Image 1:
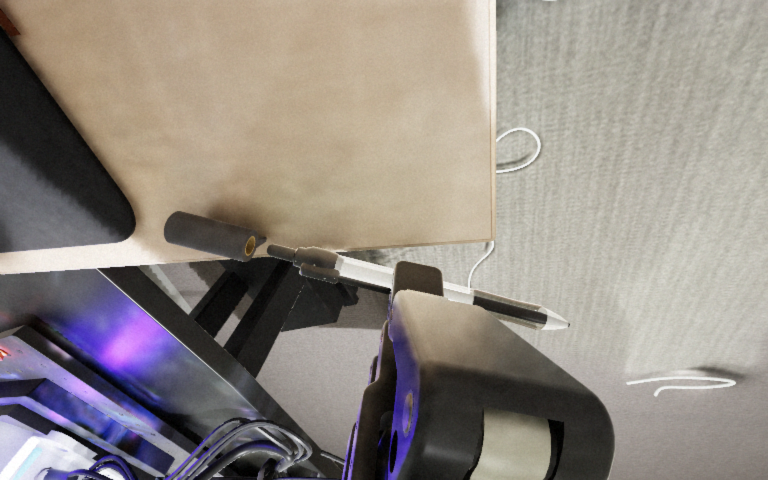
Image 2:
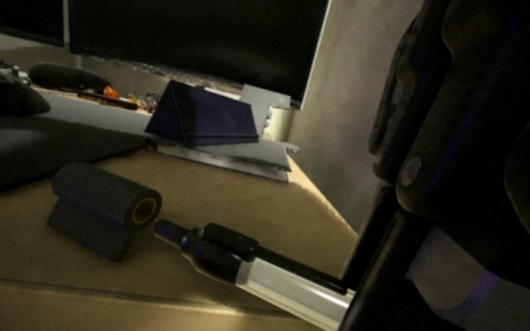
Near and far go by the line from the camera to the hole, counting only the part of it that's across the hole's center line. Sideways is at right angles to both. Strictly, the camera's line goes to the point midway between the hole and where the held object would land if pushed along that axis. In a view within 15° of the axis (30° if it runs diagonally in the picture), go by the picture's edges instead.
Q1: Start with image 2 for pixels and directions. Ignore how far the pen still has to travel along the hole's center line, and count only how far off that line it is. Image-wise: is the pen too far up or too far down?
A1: Too far down
